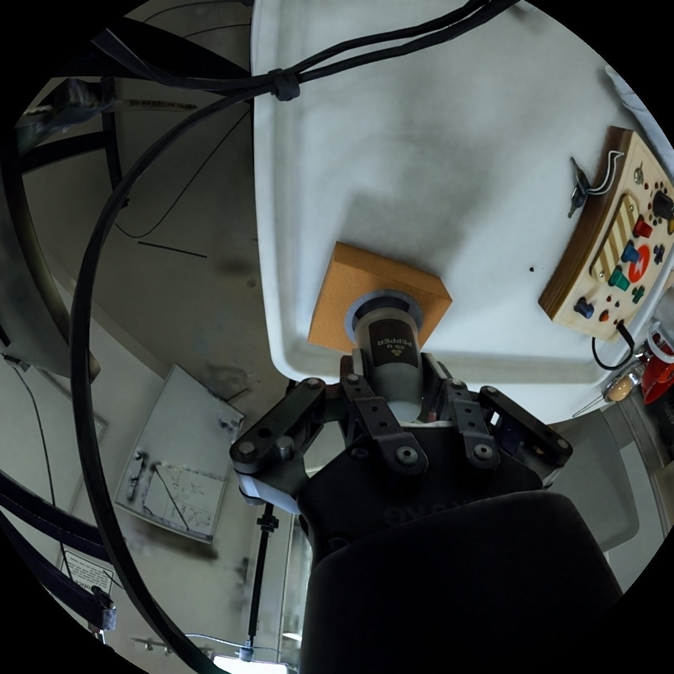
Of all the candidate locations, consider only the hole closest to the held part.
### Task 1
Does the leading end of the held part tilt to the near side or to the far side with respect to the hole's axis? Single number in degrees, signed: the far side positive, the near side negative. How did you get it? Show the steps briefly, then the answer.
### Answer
If it were straight, the held part would be seen about 40° from end-on
It's seen about 40° from end-on
Its back end leans 40 - 40 = 0°
Final answer: 0

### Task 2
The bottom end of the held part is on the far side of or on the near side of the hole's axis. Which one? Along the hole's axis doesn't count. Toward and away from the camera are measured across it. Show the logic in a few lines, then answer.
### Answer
Leading end at (385, 333), hole at (384, 323)
Gap along the axis ≈ 2.1 mm
Pushed straight in, it lands at (385, 331)
Its miss has a component of 7.5 px to the far side
Scale that way ≈ 1.06 px/mm
Offset = 7.5 / 1.06 = 7.1 mm
Final answer: far side
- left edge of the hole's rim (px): (352, 328)
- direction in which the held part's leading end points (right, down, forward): [0.05, -0.65, 0.76]
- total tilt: 0°
